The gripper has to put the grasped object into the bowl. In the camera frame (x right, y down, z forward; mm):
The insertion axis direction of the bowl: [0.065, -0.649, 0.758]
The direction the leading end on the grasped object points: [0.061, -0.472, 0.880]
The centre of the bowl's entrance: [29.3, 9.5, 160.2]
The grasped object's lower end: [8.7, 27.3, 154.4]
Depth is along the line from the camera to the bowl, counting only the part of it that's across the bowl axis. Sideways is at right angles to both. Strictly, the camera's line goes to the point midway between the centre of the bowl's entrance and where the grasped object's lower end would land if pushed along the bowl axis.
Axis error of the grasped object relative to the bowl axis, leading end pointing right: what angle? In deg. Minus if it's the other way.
-1
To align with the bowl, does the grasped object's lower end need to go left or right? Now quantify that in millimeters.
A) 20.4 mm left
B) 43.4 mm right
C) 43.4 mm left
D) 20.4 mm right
D
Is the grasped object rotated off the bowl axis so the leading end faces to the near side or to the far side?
Far side
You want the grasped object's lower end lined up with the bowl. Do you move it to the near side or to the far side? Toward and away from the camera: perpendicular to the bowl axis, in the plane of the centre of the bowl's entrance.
Near side
